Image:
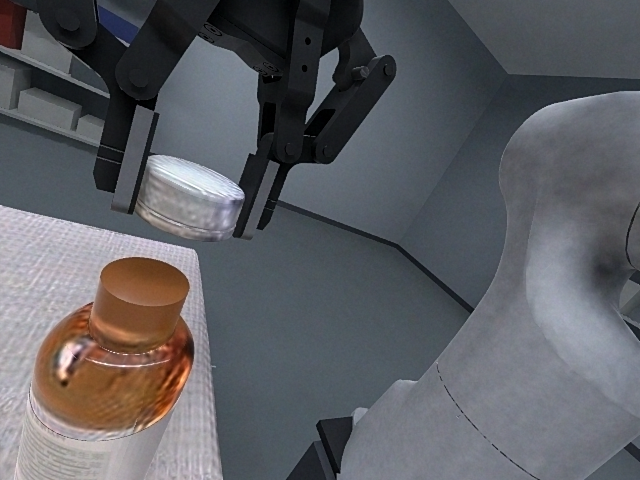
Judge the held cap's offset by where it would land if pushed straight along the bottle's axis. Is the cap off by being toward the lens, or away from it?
Away from the lens, 7.0 mm.
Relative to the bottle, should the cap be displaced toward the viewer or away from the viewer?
Toward the viewer
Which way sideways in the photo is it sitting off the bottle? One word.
right
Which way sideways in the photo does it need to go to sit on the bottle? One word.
left
